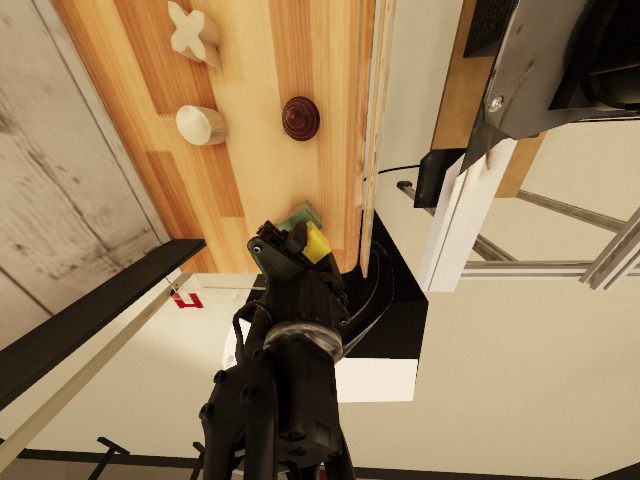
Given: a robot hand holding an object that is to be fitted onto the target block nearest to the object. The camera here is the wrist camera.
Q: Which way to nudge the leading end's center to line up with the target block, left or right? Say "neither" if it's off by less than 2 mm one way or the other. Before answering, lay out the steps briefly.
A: Leading end at [308, 238], target block at [291, 233]
Gap along the axis ≈ 3.6 mm
Pushed straight on, it lands at [308, 236]
Its miss has a component of 16.9 px right
Scale that way ≈ 0.93 px/mm
Offset = 16.9 / 0.93 = 18.2 mm
Answer: Left

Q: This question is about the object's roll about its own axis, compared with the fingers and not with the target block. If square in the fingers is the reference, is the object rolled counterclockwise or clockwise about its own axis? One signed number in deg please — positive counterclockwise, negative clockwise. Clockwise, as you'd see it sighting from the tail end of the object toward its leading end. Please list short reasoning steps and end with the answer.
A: Across its leading end, its midline runs from [297, 246] to [318, 229]
Square in the fingers, that would run from [298, 246] to [318, 229]
So it's rolled about 2° clockwise
Answer: -2

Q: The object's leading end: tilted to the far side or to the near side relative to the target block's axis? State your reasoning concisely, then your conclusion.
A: Leading end at [308, 238]
20 mm back along its center line: [310, 245]
If it were straight, that would be at [306, 248]
The difference has a component of 2.9 px to the near side
At about 0.87 px/mm, that's 2.9 / 0.87 = 3.3 mm
Its tail end leans asin(3.3 / 20) = 9° that way, so its leading end points to the far side
Answer: Far side
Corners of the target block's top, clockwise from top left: [262, 238], [304, 206], [322, 228], [280, 256]
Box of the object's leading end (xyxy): [288, 219, 327, 255]
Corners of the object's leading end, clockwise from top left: [288, 236], [310, 219], [327, 239], [306, 255]
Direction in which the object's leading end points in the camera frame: [-0.15, -0.39, 0.91]
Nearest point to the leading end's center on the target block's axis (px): [291, 235]
